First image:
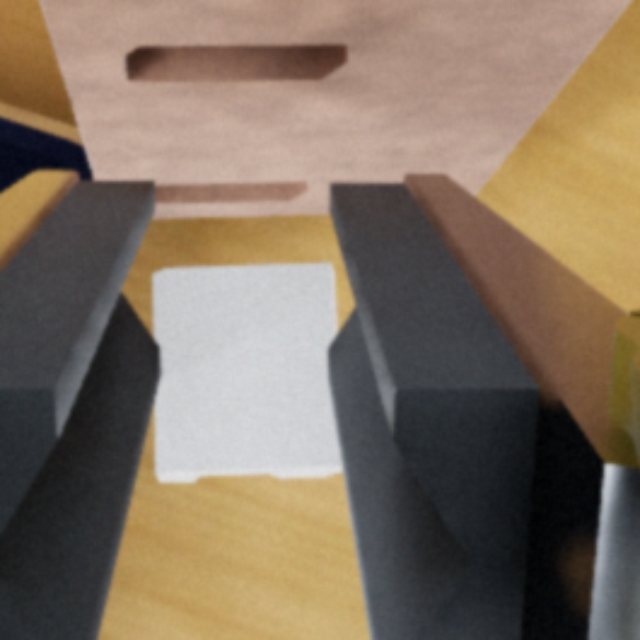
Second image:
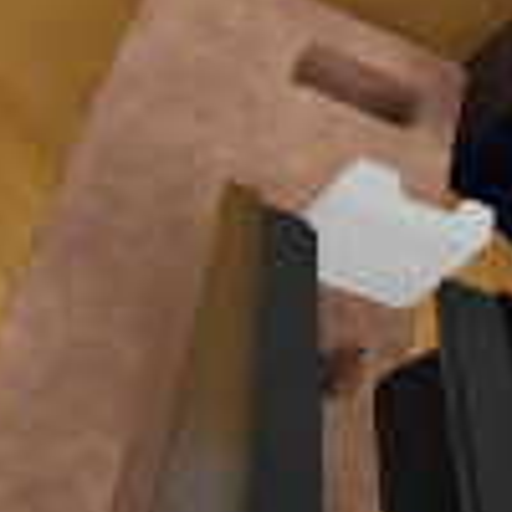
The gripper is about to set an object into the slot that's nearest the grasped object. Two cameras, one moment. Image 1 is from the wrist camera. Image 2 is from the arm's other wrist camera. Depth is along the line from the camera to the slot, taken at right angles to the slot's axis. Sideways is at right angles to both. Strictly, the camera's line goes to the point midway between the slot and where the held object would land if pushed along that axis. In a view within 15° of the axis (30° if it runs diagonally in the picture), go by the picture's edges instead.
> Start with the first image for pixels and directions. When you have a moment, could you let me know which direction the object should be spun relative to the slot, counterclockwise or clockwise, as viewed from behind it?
Clockwise
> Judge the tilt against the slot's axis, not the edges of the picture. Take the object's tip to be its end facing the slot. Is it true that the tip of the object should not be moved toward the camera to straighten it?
No
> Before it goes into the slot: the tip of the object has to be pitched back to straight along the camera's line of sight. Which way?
Toward the lens
